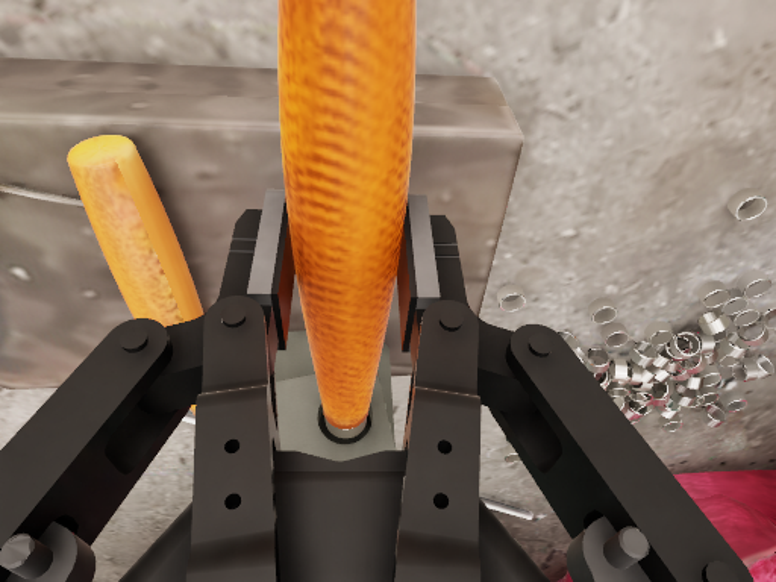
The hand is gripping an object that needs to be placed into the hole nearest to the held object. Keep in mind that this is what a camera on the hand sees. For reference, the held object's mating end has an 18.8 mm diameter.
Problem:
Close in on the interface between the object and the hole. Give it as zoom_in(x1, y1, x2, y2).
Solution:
zoom_in(270, 300, 430, 460)
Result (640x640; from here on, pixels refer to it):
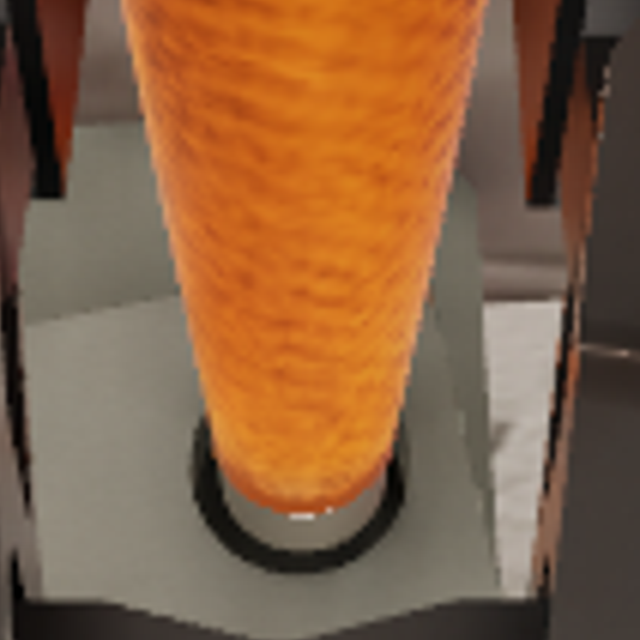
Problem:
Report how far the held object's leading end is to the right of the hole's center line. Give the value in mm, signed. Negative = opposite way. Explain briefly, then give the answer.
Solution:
Leading end at [303, 480], hole at [300, 463]
Gap along the axis ≈ 3.1 mm
Pushed straight in, it lands at [303, 487]
Its miss has a component of 3.2 px right
Scale that way ≈ 9.28 px/mm
Offset = 3.2 / 9.28 = 0.3 mm
Answer: 0.3
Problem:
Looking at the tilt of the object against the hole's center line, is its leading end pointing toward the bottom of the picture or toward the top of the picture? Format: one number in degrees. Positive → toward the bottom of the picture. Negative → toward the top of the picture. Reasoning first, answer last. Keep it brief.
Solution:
Leading end at [303, 480]
50 mm back along its center line: [305, 230]
If it were straight, that would be at [305, 336]
The difference has a component of 109.7 px toward the top of the picture
At about 10.96 px/mm, that's 109.7 / 10.96 = 10.0 mm
Its rear end leans asin(10.0 / 50) = 12° that way, so its leading end points toward the bottom of the picture
Answer: 12
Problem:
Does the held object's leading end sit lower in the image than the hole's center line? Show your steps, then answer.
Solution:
Leading end at [303, 480], hole at [300, 463]
Gap along the axis ≈ 3.1 mm
Pushed straight in, it lands at [303, 487]
Its miss has a component of 23.9 px toward the bottom of the picture
Scale that way ≈ 9.24 px/mm
Offset = 23.9 / 9.24 = 2.6 mm
Answer: yes
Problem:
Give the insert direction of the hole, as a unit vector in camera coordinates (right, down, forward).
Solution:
[-0.07, 0.46, 0.89]
